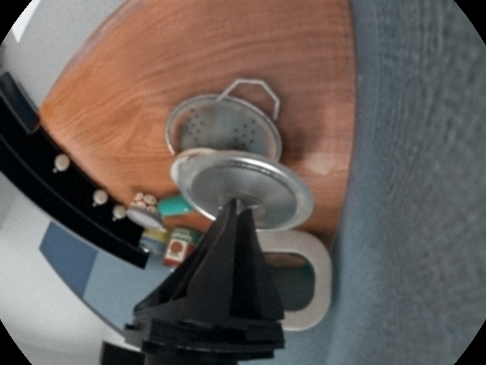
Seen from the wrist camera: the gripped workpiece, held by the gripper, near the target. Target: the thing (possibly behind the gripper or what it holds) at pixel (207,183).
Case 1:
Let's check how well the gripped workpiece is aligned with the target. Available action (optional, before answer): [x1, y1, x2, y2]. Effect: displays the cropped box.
[70, 30, 350, 310]
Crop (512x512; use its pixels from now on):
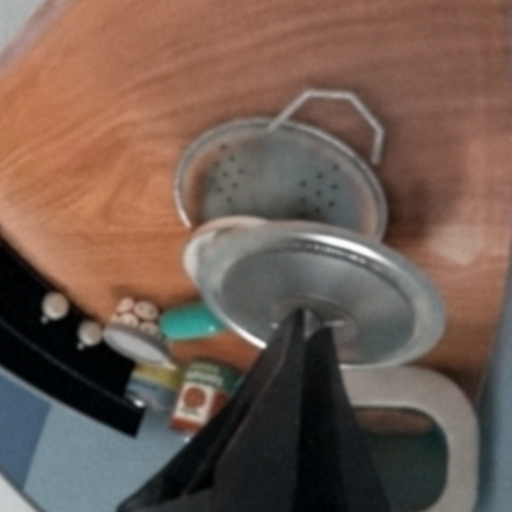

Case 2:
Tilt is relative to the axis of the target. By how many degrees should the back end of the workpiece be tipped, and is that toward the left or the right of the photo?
2°, toward the right.

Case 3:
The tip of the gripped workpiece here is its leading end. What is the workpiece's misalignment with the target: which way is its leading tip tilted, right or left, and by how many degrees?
Right, 2 degrees

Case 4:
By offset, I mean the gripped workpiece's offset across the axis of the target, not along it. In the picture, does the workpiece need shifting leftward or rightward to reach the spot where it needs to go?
It needs shifting leftward.

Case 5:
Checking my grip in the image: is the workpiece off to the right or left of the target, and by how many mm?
Right, 29.2 mm

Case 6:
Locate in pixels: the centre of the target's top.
(251, 280)

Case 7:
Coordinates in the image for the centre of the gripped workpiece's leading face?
(316, 314)

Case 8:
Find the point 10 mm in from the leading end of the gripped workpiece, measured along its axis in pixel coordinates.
(310, 335)

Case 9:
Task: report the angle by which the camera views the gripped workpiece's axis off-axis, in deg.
60°

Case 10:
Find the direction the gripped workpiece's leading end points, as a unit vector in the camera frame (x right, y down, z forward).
[0.21, -0.79, 0.58]

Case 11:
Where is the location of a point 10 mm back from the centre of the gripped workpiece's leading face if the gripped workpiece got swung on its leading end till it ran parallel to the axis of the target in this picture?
(311, 335)

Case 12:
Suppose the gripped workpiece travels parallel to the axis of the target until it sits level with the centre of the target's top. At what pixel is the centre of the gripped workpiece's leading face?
(319, 299)
